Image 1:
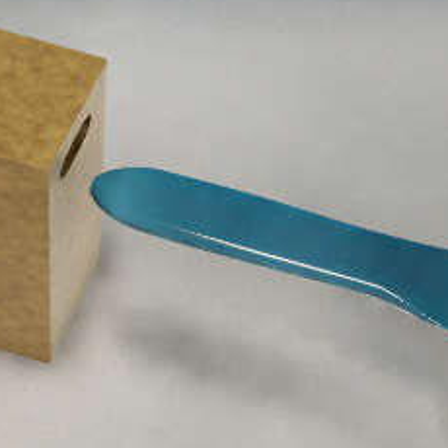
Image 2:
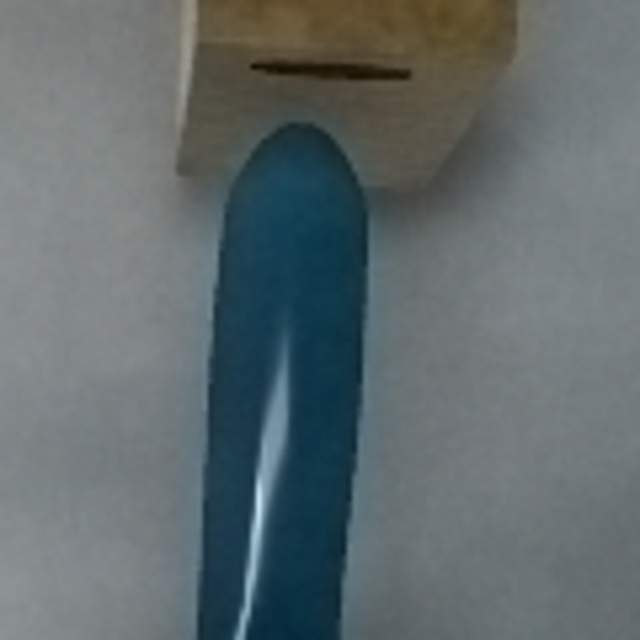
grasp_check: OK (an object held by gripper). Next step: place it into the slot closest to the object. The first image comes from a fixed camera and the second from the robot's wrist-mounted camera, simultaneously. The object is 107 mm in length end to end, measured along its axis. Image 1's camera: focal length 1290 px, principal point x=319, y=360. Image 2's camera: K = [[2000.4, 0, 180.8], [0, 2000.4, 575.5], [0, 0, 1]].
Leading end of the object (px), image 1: x=93, y=184
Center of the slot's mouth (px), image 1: x=76, y=146
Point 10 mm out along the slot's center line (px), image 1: x=139, y=163
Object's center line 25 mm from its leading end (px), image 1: x=249, y=226
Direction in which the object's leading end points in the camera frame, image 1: [-0.96, -0.27, 0.04]
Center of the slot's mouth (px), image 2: x=332, y=70
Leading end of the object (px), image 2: x=301, y=126
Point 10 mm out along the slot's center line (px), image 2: x=326, y=187
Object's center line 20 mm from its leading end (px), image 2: x=288, y=353
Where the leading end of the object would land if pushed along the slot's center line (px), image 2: x=303, y=86
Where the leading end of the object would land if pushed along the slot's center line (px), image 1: x=71, y=178

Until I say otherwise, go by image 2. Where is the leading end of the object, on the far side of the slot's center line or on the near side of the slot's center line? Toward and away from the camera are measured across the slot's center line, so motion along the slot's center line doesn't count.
Far side

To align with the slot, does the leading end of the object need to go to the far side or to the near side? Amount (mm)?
5 mm to the near side

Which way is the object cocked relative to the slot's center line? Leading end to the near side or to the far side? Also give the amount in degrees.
1 deg to the far side

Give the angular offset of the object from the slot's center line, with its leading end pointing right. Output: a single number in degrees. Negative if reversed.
1
